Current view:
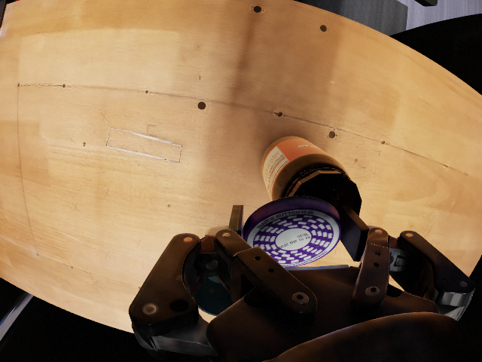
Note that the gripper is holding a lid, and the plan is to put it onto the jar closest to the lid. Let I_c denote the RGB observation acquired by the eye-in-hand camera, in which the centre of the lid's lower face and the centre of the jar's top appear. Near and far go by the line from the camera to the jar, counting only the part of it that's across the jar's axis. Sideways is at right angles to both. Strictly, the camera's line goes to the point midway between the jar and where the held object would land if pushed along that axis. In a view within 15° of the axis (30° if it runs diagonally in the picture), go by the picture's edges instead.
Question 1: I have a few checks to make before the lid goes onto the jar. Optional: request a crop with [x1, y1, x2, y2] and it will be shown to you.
[160, 72, 450, 362]
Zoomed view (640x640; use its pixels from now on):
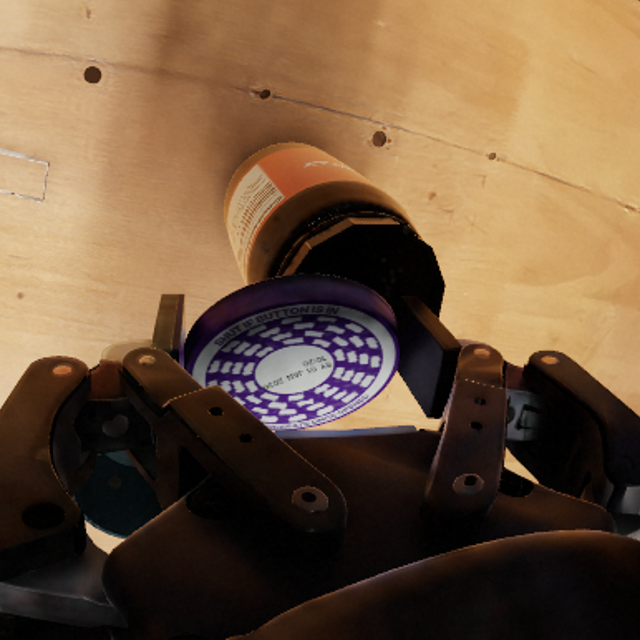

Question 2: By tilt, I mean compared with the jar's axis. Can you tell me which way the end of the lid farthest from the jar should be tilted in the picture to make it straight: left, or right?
Right

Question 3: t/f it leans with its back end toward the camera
false

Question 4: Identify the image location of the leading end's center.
(291, 352)

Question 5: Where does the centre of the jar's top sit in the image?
(365, 308)

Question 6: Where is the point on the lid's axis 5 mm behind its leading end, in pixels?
(293, 365)

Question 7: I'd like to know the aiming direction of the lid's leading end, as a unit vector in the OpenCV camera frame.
[0.02, -0.63, 0.78]

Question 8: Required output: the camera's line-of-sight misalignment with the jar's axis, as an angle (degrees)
33

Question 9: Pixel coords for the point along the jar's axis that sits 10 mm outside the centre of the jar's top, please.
(375, 322)

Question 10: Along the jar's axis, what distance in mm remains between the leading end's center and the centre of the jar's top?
13 mm

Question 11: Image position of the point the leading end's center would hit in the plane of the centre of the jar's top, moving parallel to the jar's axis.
(284, 333)

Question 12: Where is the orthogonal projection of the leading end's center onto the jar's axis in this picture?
(378, 326)

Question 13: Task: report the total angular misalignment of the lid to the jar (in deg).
20
